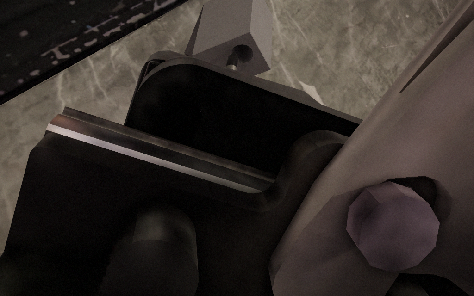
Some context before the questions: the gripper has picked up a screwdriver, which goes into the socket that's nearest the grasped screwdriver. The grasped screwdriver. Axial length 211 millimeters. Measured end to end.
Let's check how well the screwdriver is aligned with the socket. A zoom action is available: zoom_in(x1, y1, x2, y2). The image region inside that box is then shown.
zoom_in(190, 0, 290, 100)
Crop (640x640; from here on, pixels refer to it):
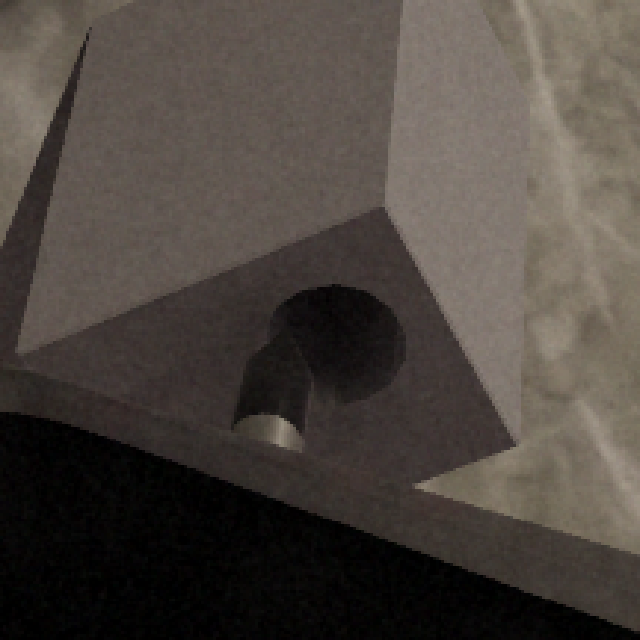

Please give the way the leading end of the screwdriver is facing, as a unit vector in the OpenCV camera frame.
[0.10, -0.75, 0.65]

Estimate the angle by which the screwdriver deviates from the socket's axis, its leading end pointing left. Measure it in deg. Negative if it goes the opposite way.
-1.4

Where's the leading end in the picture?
[284, 333]

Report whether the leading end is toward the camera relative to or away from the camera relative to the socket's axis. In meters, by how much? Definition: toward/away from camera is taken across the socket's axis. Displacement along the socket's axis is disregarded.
0.0029 m toward

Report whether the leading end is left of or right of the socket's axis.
Left

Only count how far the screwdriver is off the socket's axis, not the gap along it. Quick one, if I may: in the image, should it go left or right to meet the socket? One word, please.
right

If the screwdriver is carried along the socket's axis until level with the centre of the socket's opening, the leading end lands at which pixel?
[287, 311]

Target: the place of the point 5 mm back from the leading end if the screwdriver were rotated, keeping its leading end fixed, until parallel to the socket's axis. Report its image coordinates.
[280, 368]

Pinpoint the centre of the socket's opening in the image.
[334, 346]
